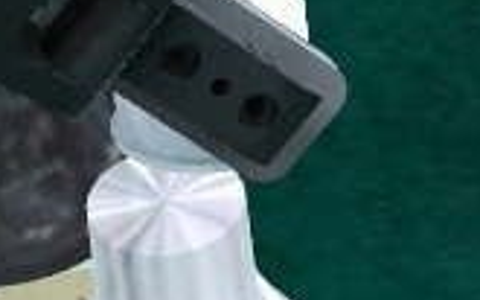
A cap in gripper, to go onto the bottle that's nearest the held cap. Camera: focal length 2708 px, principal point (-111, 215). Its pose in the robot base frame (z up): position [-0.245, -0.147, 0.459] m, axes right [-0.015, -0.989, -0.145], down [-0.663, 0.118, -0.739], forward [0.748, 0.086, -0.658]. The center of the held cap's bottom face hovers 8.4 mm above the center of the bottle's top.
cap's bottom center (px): (217, 120)
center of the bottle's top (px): (165, 200)
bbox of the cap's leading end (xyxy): [112, 70, 323, 173]
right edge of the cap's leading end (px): (323, 107)
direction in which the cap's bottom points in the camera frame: [0.16, 0.86, 0.49]
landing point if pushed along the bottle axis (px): (220, 159)

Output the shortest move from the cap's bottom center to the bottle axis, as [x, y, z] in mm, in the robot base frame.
[-8.5, 9.9, 0.0]

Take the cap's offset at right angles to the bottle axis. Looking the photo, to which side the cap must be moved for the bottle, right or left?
Left

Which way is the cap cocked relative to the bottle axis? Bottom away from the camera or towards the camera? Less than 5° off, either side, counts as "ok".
towards

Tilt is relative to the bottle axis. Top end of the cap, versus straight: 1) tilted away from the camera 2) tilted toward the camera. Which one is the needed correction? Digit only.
2

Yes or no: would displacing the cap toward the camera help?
Yes

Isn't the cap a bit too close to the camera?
No
